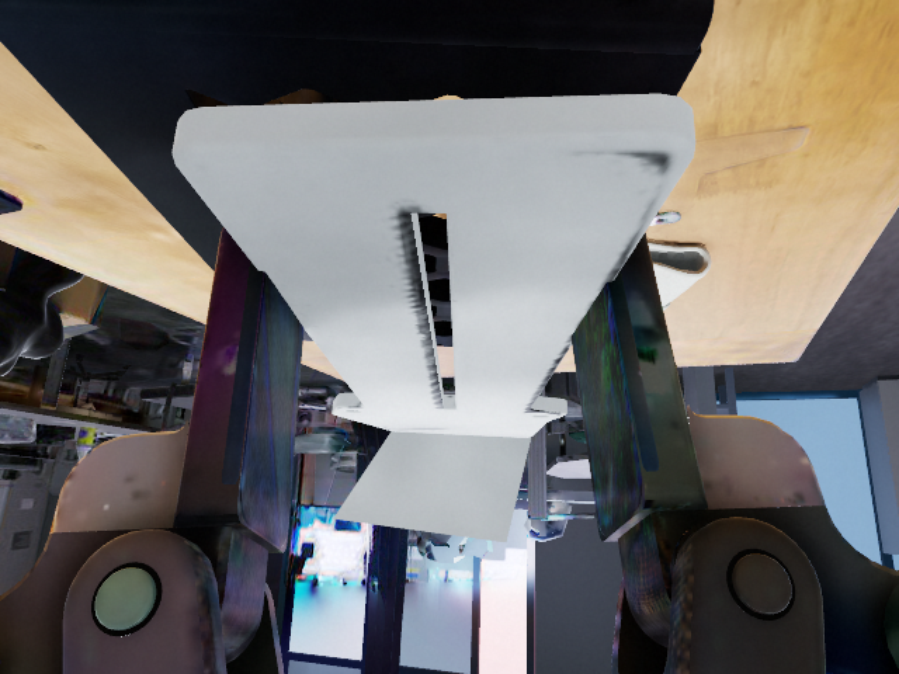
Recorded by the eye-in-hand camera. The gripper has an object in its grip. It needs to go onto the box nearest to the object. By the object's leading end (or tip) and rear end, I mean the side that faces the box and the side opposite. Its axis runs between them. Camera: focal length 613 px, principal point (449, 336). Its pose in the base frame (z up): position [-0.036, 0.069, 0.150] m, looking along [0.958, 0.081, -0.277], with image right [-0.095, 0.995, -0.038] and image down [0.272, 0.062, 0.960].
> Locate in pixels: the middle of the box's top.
(387, 262)

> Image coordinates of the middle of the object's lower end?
(459, 364)

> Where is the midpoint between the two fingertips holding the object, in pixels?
(437, 248)

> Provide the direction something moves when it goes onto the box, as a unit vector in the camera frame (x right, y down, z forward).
[0.04, -0.96, 0.28]

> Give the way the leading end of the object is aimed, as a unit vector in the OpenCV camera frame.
[0.03, -0.96, 0.28]

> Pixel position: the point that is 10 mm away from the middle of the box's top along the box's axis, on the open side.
(384, 308)

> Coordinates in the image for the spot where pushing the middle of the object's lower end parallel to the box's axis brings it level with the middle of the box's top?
(462, 277)

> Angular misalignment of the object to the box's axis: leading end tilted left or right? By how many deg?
Left, 0.4 deg

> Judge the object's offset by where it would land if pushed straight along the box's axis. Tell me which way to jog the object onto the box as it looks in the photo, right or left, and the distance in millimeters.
Left, 15.9 millimeters

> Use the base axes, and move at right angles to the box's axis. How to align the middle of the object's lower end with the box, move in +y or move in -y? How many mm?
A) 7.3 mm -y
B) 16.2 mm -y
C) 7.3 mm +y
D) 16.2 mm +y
B

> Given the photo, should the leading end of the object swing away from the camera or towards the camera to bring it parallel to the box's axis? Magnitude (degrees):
Towards, 0.3 deg

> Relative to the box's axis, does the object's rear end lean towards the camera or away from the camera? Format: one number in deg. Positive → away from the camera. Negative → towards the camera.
-0.3

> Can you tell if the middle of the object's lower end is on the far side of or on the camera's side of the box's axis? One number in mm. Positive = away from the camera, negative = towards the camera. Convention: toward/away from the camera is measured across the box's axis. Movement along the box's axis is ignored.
5.9

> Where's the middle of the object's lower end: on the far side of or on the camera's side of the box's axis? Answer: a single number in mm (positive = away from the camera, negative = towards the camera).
5.9

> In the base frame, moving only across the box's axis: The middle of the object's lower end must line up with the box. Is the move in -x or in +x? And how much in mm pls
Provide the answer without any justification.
-x, 5.3 mm

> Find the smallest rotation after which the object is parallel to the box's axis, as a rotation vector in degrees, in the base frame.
[0, 0, 0]

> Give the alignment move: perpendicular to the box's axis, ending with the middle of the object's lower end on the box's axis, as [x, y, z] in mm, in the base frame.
[-5.3, -16.2, 0.0]

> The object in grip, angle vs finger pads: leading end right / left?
Right
